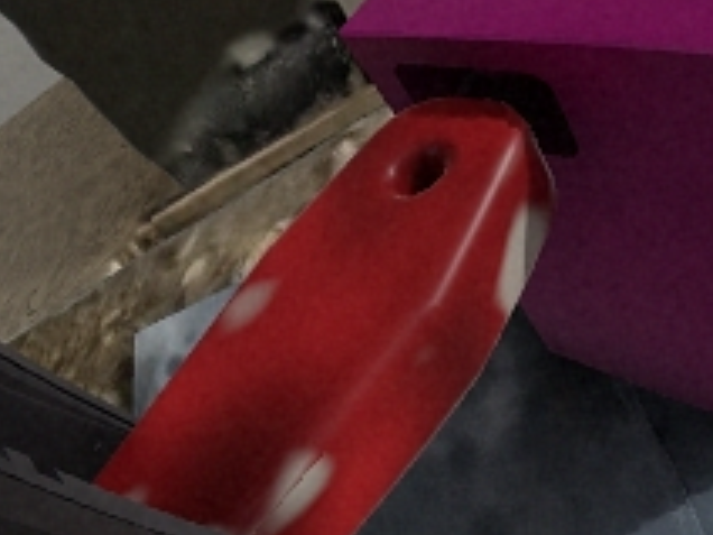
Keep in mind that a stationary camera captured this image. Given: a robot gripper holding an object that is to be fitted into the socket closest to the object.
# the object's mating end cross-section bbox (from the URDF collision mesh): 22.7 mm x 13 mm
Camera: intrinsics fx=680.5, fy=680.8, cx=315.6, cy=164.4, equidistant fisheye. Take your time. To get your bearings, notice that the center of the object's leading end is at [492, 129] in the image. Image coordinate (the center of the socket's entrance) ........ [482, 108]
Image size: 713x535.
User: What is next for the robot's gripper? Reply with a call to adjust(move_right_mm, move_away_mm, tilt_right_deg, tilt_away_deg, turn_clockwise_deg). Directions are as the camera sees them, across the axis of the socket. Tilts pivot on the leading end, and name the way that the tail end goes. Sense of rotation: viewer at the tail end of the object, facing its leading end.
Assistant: adjust(-2.3, 1.3, 2, 3, 3)
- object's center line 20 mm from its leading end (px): [399, 263]
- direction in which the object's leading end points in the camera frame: [0.59, -0.72, 0.36]
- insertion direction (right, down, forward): [0.57, -0.76, 0.32]
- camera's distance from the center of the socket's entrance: 8.2 cm
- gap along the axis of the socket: 2.3 mm
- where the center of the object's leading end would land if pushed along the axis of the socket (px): [501, 114]
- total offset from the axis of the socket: 2.6 mm
